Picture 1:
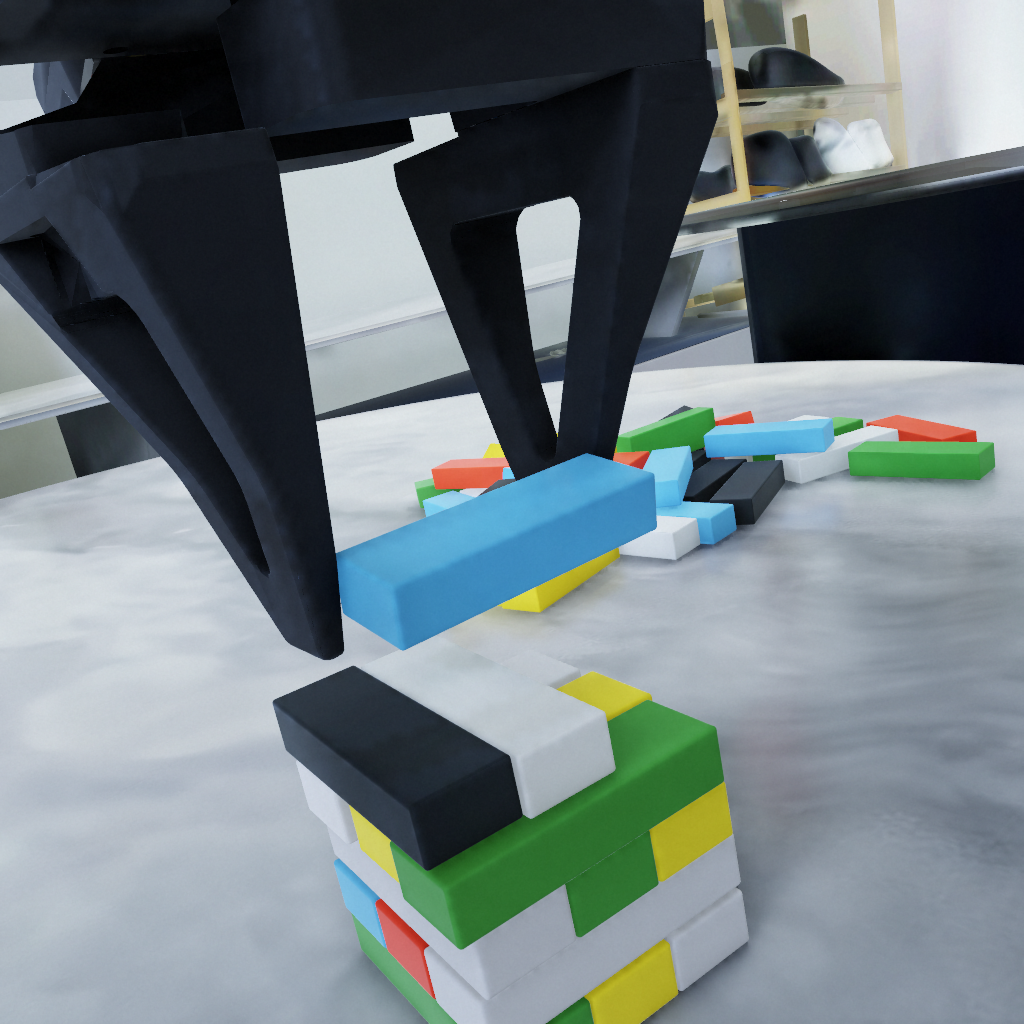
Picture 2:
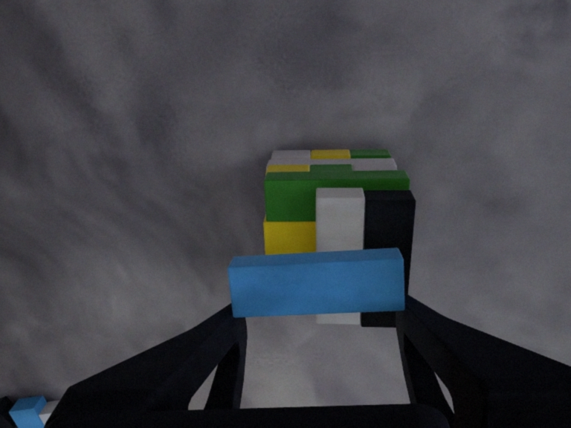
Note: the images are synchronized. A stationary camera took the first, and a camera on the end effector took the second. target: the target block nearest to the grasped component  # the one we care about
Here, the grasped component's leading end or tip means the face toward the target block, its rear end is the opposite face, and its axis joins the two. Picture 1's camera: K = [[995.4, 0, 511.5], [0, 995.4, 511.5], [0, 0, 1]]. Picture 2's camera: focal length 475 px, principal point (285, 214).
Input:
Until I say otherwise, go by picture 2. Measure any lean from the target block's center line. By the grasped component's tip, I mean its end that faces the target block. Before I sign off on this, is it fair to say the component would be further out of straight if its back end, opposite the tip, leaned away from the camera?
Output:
No
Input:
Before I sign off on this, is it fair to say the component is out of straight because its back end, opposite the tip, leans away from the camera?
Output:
No
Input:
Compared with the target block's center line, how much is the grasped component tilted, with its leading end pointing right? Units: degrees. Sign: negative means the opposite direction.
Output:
1
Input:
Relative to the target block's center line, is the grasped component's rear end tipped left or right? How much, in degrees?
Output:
left, 1 degree
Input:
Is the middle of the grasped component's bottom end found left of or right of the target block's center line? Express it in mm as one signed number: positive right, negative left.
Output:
9.6
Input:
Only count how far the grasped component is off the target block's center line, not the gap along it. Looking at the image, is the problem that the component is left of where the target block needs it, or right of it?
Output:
It's right of it.
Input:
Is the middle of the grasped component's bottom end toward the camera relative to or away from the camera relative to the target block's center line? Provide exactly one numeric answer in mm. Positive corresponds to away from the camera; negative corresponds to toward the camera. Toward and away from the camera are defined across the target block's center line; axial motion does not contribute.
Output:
-3.4
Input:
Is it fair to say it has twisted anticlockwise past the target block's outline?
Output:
Yes
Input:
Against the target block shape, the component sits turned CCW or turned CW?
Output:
CCW
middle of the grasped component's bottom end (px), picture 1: (508, 570)
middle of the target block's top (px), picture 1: (579, 703)
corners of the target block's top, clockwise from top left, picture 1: (505, 713), (591, 668), (654, 692), (564, 742)
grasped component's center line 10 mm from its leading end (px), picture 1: (502, 511)
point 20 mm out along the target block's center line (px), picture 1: (558, 595)
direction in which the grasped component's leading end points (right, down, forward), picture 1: [0.10, 0.91, 0.39]
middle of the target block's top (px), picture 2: (290, 242)
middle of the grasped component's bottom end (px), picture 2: (316, 276)
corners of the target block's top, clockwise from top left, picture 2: (262, 221), (316, 221), (317, 261), (265, 262)
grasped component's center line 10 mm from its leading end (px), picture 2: (315, 289)
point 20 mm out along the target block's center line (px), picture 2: (286, 269)
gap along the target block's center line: 28.7 mm
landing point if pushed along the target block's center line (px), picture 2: (317, 236)
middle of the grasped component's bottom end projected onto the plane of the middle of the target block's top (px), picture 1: (542, 731)
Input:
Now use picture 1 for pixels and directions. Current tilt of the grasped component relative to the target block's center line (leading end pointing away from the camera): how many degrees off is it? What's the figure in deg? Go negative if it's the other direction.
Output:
8
